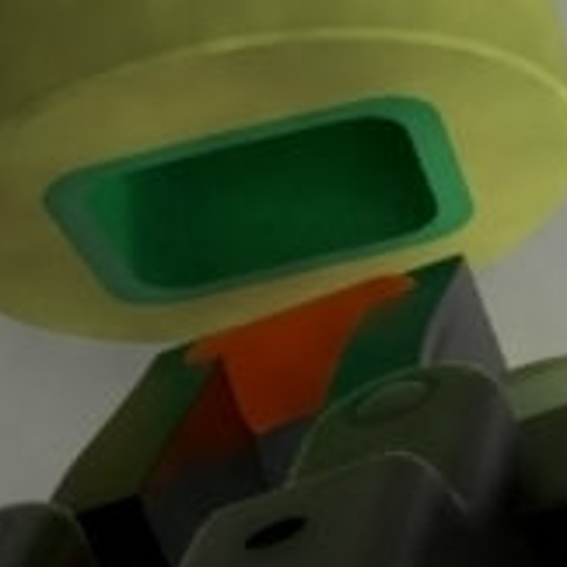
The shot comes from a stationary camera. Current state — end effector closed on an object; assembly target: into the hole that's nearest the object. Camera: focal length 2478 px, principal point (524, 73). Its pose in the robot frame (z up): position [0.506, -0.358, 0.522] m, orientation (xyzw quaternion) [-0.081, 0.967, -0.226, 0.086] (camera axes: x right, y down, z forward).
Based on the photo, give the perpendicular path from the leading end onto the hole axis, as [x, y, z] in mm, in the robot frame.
[1.6, 0.7, 3.8]
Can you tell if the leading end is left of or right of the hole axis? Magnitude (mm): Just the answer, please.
right, 2.2 mm
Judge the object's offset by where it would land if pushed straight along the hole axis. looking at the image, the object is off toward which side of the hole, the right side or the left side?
the right side
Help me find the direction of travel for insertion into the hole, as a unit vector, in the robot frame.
[0.39, -0.92, 0.00]
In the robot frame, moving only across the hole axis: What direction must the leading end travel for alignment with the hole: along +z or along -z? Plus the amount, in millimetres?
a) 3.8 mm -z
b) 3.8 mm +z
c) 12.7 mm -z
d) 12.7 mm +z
b
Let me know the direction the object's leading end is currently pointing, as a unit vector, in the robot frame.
[0.45, -0.86, 0.25]
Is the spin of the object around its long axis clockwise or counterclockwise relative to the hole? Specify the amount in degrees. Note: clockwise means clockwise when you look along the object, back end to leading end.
counterclockwise, 8°
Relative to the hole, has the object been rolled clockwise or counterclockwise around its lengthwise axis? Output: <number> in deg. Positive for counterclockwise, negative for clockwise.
+8
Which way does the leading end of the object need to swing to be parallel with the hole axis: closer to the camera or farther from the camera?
farther
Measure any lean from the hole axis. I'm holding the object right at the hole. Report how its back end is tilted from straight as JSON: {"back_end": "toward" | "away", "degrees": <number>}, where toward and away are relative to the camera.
{"back_end": "away", "degrees": 14}
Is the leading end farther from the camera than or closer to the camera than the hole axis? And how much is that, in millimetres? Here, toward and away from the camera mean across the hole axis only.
farther, 3.5 mm
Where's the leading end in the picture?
(315, 311)
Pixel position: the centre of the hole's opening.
(267, 206)
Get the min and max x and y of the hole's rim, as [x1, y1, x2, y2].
[68, 105, 446, 297]
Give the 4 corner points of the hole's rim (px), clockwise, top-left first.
(68, 185), (397, 105), (446, 225), (149, 297)
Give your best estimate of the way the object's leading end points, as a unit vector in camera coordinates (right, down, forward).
[-0.30, -0.92, 0.23]
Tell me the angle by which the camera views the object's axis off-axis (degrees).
80°
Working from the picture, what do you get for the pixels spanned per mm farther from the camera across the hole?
5.9
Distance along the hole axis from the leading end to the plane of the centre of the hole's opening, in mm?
7.5 mm
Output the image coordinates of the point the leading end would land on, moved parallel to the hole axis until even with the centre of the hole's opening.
(300, 221)
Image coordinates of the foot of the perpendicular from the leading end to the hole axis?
(282, 297)
